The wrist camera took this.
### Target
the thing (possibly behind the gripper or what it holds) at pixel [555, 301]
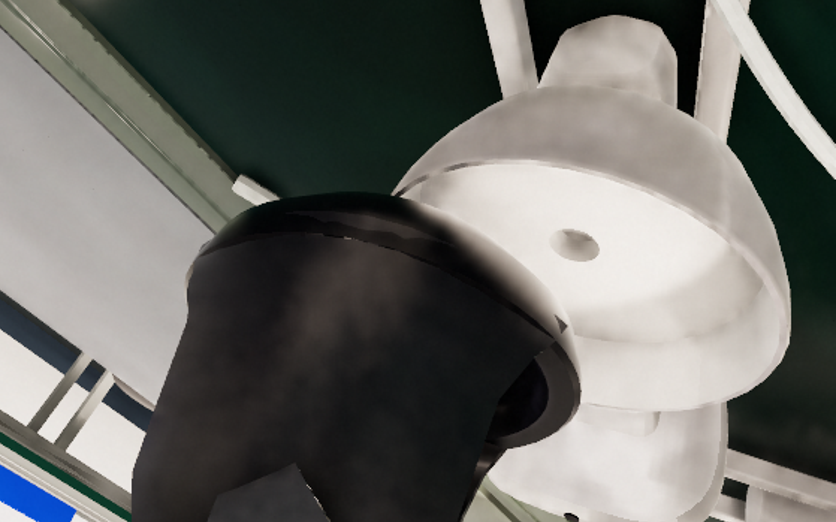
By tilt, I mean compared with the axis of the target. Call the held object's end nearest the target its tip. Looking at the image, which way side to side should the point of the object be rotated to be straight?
Right
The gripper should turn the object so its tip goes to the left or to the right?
So the tip goes to the right.
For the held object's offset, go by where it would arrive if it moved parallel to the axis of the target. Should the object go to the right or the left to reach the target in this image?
The right
